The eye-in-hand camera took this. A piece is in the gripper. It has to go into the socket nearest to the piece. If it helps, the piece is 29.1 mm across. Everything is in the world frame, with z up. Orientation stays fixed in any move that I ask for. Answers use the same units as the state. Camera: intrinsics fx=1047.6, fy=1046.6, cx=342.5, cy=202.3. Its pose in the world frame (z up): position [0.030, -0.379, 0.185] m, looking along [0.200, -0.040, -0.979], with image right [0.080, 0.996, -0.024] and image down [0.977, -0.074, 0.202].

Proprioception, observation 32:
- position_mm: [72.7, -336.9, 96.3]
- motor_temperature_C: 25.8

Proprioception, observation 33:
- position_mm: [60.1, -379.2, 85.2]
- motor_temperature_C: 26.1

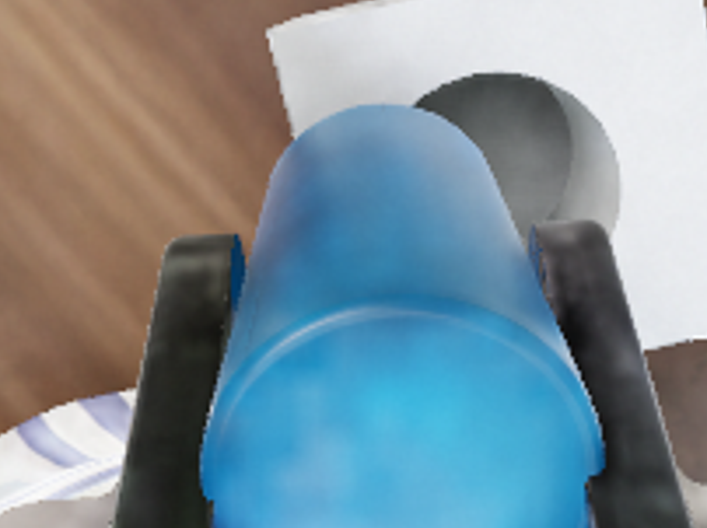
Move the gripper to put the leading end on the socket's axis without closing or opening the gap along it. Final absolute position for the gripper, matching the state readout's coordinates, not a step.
[60.0, -364.3, 85.2]
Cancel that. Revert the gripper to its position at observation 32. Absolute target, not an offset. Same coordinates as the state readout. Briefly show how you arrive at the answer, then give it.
Now at [60.1, -379.2, 85.2]
Move by [12.6, 42.3, 11.1]
x: 60.1 + 12.6 = 72.7
y: -379.2 + 42.3 = -336.9
z: 85.2 + 11.1 = 96.3
So: [72.7, -336.9, 96.3]
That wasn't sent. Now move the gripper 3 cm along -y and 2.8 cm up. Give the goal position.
[60.1, -409.2, 113.2]
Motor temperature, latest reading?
26.1 C
